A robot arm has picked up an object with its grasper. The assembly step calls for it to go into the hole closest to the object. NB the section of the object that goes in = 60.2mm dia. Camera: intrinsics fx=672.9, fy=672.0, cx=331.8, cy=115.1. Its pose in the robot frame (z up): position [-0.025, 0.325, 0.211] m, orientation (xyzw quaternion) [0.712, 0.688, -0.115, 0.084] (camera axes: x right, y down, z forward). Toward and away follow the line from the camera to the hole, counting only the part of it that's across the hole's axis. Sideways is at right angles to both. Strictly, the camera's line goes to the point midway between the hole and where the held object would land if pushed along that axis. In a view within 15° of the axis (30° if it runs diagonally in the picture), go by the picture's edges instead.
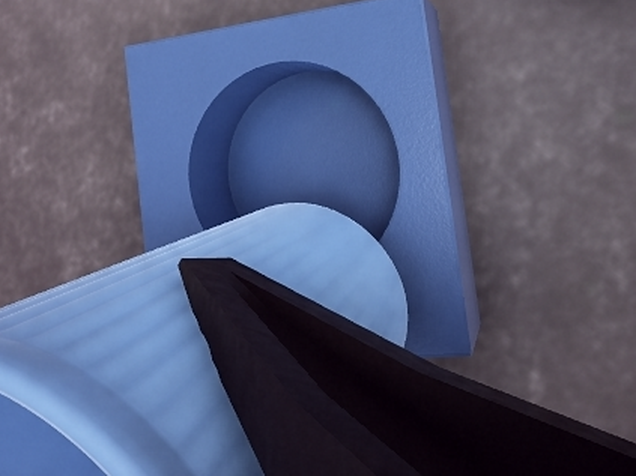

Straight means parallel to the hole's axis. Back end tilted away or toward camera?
away

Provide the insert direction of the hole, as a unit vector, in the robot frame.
[0.00, 0.00, -1.00]

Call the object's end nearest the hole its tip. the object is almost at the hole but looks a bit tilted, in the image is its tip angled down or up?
its tip is angled up.

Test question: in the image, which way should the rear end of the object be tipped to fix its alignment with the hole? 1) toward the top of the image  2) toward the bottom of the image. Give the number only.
1

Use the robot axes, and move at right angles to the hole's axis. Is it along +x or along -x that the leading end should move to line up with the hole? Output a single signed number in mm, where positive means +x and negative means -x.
-33.8

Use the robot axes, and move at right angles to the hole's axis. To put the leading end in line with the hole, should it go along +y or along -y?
-y
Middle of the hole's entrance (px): [289, 172]
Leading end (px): [309, 300]
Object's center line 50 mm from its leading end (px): [210, 405]
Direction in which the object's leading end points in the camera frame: [0.36, -0.16, 0.92]
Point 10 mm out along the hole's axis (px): [276, 173]
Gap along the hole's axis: 6.4 mm
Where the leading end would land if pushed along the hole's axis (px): [317, 294]
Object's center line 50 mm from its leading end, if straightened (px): [229, 358]
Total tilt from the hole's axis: 13 degrees
